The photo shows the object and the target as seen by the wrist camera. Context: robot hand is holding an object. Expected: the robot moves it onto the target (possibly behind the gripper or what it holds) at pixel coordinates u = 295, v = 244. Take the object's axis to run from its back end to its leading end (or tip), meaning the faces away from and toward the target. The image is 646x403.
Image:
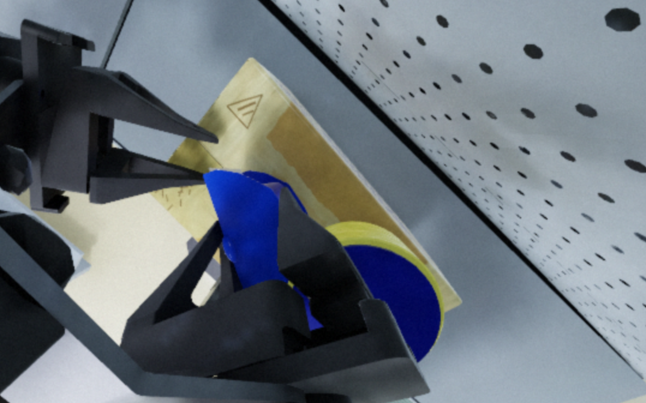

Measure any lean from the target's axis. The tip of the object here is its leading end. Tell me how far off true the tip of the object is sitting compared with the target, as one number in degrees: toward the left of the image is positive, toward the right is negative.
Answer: -4°
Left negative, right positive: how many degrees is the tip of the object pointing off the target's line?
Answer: 4°
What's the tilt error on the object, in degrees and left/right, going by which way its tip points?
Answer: 4° right
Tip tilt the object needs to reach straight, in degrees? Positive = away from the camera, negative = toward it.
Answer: -9°
